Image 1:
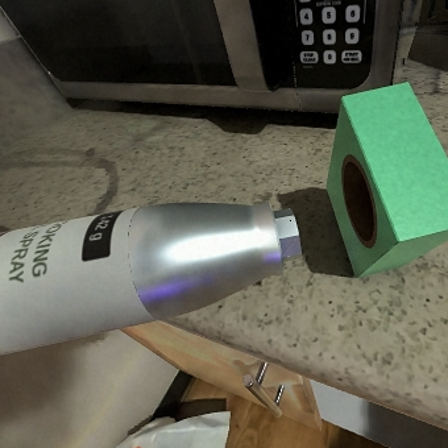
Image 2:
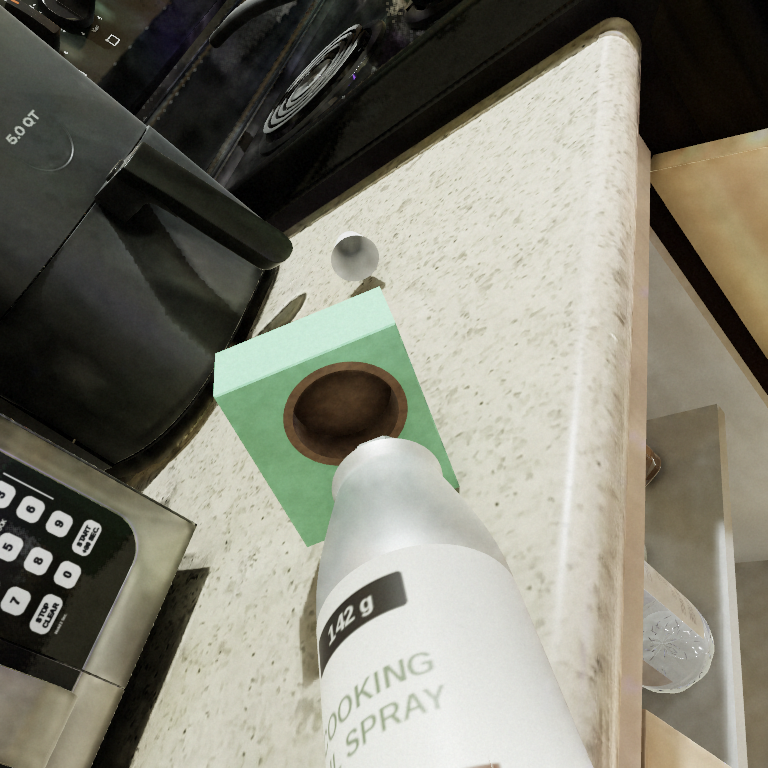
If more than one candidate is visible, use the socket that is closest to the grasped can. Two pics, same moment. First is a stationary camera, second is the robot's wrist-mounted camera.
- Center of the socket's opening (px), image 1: (357, 202)
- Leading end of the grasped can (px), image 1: (295, 233)
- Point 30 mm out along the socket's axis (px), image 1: (298, 216)
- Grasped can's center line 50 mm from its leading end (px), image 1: (192, 254)
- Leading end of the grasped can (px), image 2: (382, 466)
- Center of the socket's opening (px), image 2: (346, 416)
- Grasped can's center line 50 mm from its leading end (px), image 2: (408, 574)
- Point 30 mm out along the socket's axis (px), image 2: (358, 465)
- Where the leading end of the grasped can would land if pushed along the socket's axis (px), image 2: (366, 410)
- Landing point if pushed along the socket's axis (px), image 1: (361, 217)

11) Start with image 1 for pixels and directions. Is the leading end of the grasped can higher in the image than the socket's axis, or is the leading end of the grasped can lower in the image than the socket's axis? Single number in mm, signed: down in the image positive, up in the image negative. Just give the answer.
7.7

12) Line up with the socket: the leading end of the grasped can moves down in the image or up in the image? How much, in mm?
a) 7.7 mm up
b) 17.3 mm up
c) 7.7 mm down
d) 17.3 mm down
a

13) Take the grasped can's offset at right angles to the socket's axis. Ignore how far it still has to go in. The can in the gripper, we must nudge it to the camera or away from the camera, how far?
Away from the camera, 1.5 mm.

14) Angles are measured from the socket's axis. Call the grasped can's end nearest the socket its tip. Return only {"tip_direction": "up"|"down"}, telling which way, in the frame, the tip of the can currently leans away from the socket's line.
{"tip_direction": "down"}

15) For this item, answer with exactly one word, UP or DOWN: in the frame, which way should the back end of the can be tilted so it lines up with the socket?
DOWN

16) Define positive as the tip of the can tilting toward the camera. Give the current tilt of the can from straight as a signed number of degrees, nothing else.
-3

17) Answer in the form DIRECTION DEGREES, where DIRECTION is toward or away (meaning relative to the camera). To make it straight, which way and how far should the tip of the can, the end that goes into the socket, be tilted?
toward 3

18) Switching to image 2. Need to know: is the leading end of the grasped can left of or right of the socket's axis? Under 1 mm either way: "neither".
Right
